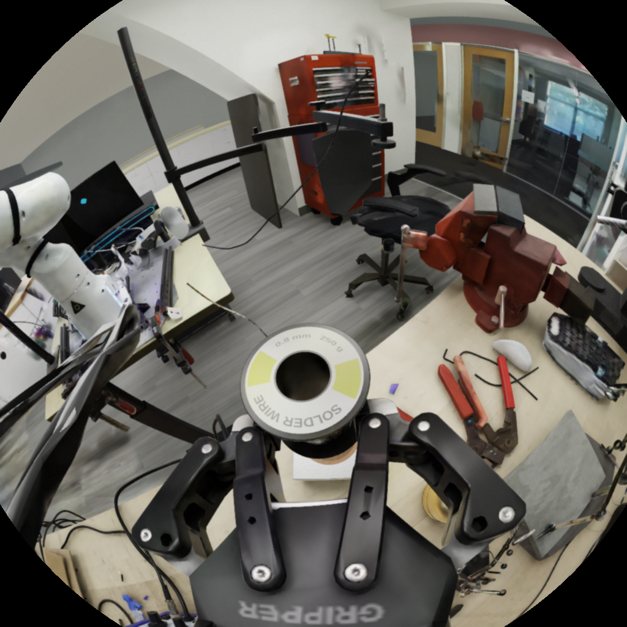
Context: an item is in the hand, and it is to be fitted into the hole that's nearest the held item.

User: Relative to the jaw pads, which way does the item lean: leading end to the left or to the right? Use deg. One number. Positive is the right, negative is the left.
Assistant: -1
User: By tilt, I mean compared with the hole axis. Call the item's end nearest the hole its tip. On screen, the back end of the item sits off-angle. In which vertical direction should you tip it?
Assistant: Down
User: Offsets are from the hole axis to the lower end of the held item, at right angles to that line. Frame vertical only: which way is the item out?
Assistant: Toward the bottom
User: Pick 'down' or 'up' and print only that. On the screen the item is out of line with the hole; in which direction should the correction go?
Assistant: up
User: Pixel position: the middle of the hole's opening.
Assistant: [329, 435]
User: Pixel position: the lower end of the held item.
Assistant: [320, 414]
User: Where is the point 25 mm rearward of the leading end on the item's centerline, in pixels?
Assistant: [314, 400]
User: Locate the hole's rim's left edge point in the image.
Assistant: [303, 436]
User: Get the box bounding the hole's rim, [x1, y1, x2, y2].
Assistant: [303, 410, 356, 460]
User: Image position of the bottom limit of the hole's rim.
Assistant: [330, 460]
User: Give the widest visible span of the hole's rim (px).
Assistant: 53
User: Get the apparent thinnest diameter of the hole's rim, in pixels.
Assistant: 49
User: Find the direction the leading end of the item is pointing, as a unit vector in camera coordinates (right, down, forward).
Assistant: [0.14, 0.64, 0.76]
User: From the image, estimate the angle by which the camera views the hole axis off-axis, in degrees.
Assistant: 12
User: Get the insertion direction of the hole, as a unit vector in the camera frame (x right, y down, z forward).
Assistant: [0.15, 0.62, 0.77]
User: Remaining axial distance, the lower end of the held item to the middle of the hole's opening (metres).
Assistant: Can't tell exactly when looking along the axis: about 0.1190 to 0.1480 m. A side view would settle it.
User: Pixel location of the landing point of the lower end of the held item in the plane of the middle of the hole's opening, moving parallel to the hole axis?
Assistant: [335, 445]
